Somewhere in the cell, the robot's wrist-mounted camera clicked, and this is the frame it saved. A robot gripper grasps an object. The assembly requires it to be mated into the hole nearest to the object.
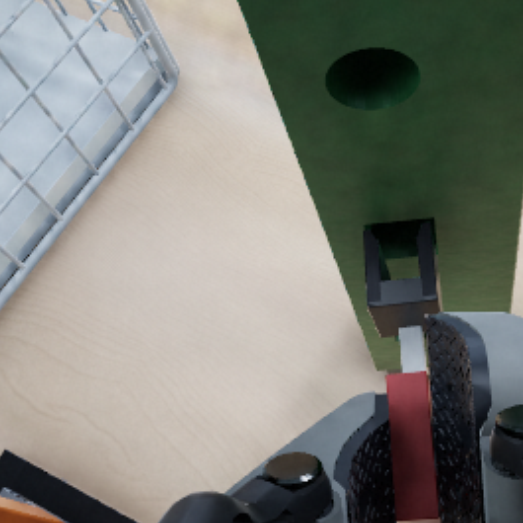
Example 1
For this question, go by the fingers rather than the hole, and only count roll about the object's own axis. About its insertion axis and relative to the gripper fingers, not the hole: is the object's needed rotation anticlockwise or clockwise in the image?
clockwise

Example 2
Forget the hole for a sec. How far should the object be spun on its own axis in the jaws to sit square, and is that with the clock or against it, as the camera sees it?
5 degrees with the clock

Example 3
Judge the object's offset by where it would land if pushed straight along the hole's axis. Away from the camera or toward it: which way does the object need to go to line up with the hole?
away
